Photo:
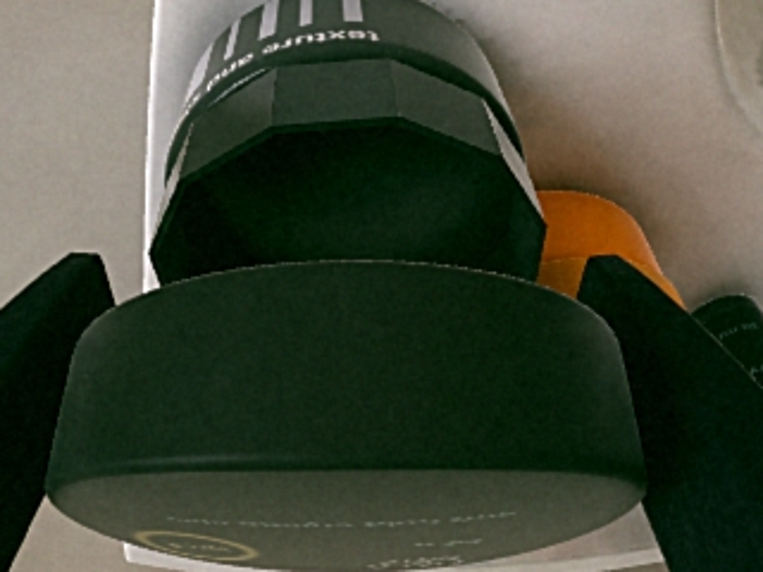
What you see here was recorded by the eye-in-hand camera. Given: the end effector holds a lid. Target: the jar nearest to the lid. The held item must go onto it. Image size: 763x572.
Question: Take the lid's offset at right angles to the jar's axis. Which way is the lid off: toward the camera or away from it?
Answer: Toward the camera, 3.2 mm.
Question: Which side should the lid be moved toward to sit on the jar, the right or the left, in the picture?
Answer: right
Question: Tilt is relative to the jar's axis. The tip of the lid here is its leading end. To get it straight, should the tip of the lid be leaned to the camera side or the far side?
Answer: Lean it 9° to the far side.
